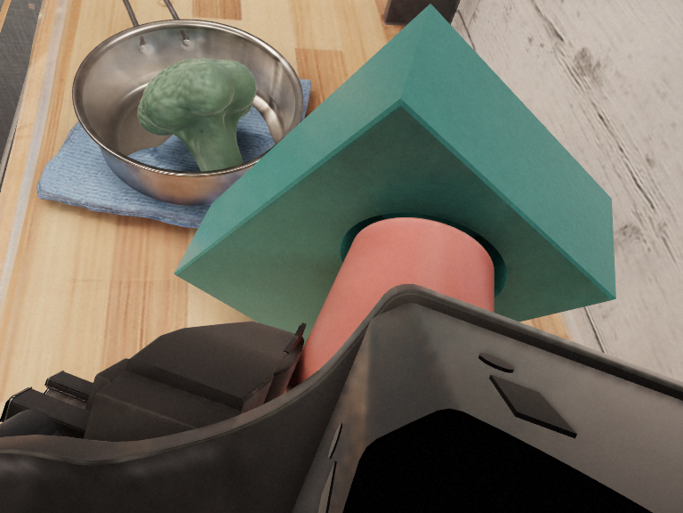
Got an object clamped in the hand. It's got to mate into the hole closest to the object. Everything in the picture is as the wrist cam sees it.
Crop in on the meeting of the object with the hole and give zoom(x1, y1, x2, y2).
zoom(270, 40, 630, 400)
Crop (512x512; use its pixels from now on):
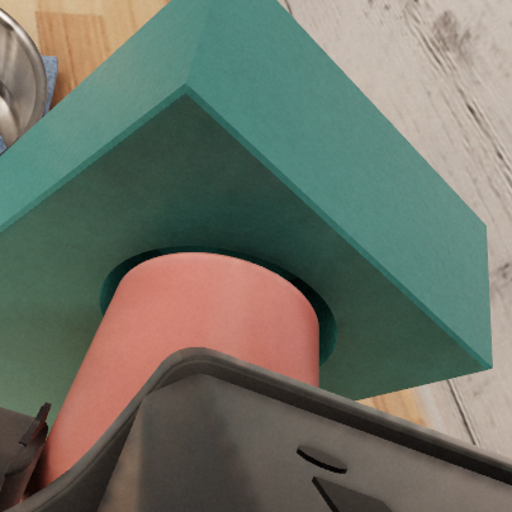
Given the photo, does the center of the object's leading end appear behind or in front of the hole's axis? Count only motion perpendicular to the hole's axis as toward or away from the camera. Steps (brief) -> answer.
Leading end at [214, 316], hole at [213, 324]
Gap along the axis ≈ 7.4 mm
Pushed straight in, it lands at [222, 281]
Its miss has a component of 44.3 px toward the viewer
Scale that way ≈ 3.34 px/mm
Offset = 44.3 / 3.34 = 13.3 mm
=> In front
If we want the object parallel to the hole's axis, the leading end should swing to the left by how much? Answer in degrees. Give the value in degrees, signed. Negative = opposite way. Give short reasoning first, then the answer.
Leading end at [214, 316]
10 mm back along its center line: [202, 369]
If it were straight, that would be at [202, 369]
The difference has a component of 0.5 px to the left
At about 6.58 px/mm, that's 0.5 / 6.58 = 0.1 mm
Its tail end leans asin(0.1 / 10) = 1° that way, so its leading end points to the right
=> 1
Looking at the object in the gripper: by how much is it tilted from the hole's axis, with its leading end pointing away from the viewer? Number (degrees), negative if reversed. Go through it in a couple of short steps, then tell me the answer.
If it were straight, the object would be seen about 55° from end-on
It's seen about 56° from end-on
Its tail end leans 56 - 55 = 1° away from the viewer, so its leading end points toward the viewer
=> -1
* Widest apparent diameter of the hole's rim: 241 px
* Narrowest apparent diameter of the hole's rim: 134 px
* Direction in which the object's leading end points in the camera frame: [0.27, -0.80, 0.54]
